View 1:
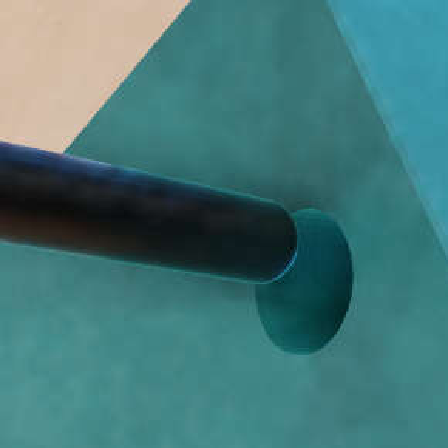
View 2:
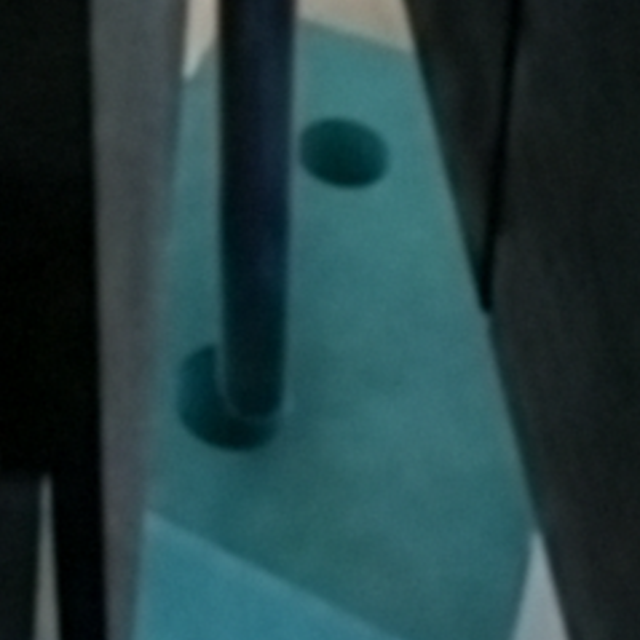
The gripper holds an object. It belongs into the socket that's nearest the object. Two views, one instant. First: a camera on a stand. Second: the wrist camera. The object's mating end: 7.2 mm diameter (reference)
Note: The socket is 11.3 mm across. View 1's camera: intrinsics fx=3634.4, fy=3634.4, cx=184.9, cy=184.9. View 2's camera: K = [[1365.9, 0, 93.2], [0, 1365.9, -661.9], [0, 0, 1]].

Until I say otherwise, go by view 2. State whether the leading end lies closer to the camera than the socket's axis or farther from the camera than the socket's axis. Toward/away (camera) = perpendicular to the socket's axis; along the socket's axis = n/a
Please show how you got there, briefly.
View 2: leading end at [253, 396], socket at [230, 394]
View 1: leading end at [279, 244], socket at [303, 282]
Let g be the gap along the axis, d the offset away from view 2's camera, and s the offset to the right in view 2
s ≈ 2.1 mm
In view 2 it looks 0.0 mm out along the axis: 0.69 g + 0.73 d - 0.01 s = 0.0
In view 1 it looks -2.6 mm across the axis (down is positive): 0.88 d - 0.47 s = -2.6
Solving: g = 2.0 mm, d = -1.8 mm
Answer: closer
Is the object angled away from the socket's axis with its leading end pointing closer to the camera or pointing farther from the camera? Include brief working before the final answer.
Leading end at [253, 396]
30 mm back along its center line: [255, 124]
If it were straight, that would be at [257, 108]
The difference has a component of 15.3 px closer to the camera
At about 7.96 px/mm, that's 15.3 / 7.96 = 1.9 mm
Its tail end leans asin(1.9 / 30) = 4° that way, so its leading end points farther from the camera
Answer: farther
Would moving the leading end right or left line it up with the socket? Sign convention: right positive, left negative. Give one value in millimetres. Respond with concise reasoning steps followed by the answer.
Leading end at [253, 396], socket at [230, 394]
Gap along the axis ≈ 2.0 mm
Pushed straight in, it lands at [253, 415]
Its miss has a component of 22.6 px right
Scale that way ≈ 10.67 px/mm
Offset = 22.6 / 10.67 = 2.1 mm
Answer: -2.1
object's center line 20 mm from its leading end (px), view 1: [80, 207]
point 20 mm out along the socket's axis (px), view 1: [98, 260]
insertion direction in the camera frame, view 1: [0.77, 0.09, 0.63]
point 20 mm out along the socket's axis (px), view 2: [232, 208]
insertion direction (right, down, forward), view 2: [0.01, 0.99, 0.15]
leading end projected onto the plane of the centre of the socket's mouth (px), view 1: [298, 247]
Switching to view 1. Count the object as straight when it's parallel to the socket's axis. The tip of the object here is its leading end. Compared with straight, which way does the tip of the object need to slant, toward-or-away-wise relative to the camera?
Toward the camera
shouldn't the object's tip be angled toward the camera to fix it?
yes
